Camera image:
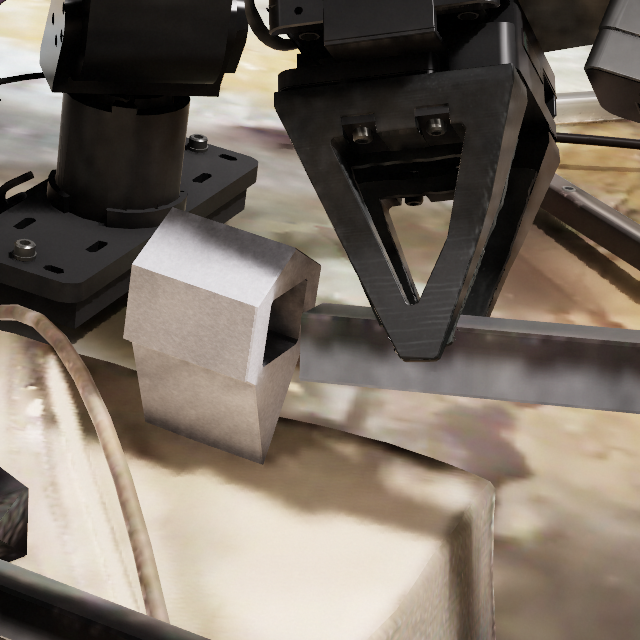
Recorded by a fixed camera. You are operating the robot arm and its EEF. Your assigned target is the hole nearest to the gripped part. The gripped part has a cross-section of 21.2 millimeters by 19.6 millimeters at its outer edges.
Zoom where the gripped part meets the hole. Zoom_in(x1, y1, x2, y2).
zoom_in(150, 190, 500, 540)
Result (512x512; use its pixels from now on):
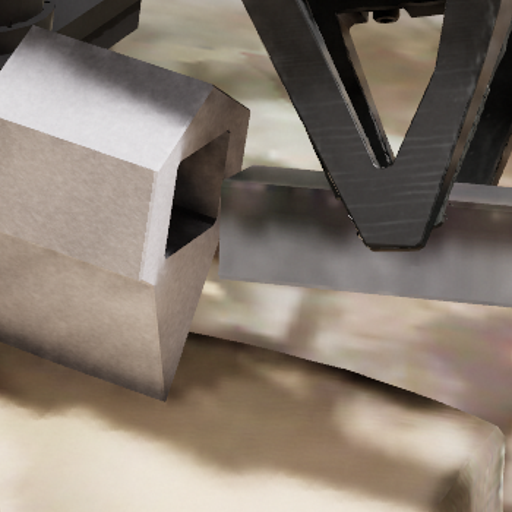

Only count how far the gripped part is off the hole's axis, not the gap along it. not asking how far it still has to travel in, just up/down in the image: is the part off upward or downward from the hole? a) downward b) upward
a

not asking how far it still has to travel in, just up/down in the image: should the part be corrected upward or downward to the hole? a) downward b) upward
b

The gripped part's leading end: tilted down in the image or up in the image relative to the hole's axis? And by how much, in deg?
Down, 13°

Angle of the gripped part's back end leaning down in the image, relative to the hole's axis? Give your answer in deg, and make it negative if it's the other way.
-13

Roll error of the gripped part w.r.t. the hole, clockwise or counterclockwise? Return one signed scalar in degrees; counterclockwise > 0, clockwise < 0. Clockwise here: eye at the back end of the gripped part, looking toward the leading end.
-10

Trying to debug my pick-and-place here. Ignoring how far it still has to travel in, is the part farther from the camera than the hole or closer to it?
Closer

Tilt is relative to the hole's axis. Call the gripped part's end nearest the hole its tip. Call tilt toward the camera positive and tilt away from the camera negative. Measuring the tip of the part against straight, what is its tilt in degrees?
+3°

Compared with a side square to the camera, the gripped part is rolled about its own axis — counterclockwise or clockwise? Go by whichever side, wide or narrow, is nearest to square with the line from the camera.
Counterclockwise

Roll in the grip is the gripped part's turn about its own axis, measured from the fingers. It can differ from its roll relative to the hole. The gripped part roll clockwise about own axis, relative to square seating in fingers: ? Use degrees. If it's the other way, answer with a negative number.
-23

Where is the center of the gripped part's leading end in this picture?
[236, 221]

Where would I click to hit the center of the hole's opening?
[197, 193]

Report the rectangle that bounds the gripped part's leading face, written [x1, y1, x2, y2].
[218, 164, 254, 280]

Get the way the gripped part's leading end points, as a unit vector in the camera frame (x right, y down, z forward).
[-0.95, -0.08, 0.30]

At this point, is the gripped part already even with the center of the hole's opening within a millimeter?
No

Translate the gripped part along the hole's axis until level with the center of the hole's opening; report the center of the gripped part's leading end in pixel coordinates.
[185, 203]

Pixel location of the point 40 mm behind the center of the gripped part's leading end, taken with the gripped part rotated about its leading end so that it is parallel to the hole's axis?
[420, 284]
